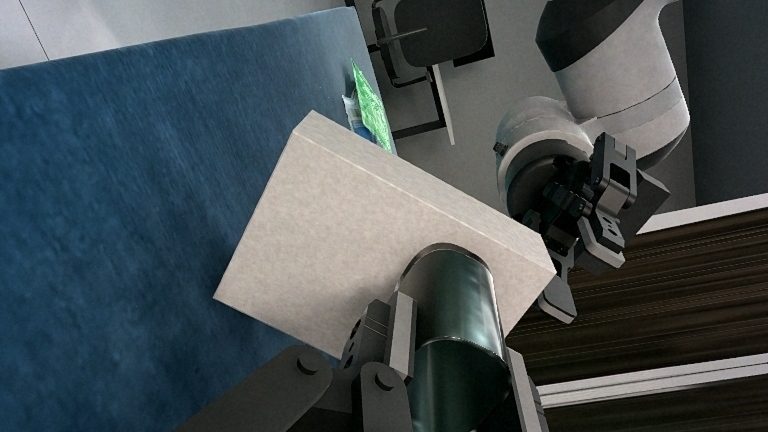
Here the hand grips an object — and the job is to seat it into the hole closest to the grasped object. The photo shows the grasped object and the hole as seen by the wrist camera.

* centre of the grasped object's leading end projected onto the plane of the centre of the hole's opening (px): [442, 278]
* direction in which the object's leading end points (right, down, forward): [0.09, -0.42, 0.90]
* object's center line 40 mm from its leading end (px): [444, 369]
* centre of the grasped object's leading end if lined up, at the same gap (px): [442, 305]

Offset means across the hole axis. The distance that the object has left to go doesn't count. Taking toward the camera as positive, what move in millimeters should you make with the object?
-5 mm

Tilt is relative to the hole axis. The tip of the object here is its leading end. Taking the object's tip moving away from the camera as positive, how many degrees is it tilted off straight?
-1.5°

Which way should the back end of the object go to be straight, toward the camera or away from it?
Toward the camera, by 1.5°.

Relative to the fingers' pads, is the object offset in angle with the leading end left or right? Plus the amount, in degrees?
right, 0.1°
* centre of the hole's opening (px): [441, 289]

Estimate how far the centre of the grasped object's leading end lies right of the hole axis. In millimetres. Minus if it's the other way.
0
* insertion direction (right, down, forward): [0.08, -0.40, 0.91]
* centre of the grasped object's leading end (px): [442, 294]
